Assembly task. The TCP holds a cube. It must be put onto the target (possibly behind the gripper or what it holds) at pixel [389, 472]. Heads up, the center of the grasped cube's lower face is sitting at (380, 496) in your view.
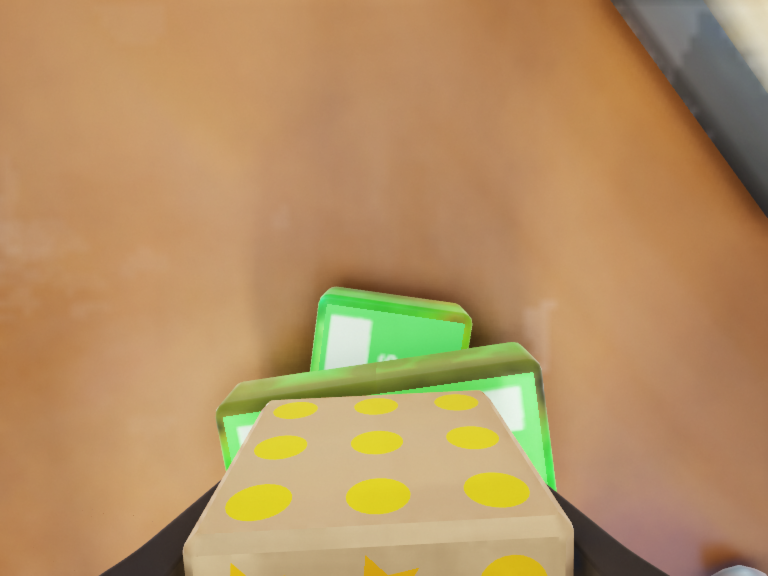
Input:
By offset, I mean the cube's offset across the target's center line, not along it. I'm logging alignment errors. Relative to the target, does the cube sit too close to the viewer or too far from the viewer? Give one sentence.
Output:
It sits too far from the viewer.
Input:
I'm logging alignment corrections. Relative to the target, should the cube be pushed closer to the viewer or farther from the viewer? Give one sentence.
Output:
It should be pushed closer to the viewer.
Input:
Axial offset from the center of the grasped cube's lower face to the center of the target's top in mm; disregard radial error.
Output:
4.9 mm
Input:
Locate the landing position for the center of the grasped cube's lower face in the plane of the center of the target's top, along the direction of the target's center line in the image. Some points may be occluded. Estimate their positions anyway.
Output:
(380, 485)
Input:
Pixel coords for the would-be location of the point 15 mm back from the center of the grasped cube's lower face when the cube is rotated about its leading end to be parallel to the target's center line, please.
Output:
(380, 534)
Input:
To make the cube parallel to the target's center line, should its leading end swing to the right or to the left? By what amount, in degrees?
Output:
1° right
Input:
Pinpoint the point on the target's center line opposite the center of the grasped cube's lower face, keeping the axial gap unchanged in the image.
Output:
(390, 482)
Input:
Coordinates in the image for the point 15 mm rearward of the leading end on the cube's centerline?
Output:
(381, 534)
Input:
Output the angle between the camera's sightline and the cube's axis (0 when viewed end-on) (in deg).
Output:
31
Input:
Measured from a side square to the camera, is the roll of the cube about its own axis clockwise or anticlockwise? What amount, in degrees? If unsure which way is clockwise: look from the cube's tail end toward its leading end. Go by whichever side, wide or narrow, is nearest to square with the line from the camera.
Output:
1° anticlockwise
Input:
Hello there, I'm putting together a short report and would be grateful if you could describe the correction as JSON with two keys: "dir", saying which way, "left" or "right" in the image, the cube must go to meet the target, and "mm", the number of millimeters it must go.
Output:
{"dir": "right", "mm": 2.4}
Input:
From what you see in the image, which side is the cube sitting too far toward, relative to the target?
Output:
The left
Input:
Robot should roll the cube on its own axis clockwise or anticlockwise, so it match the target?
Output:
anticlockwise
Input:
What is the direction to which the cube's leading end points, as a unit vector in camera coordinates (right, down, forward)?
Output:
[-0.02, -0.14, 0.99]
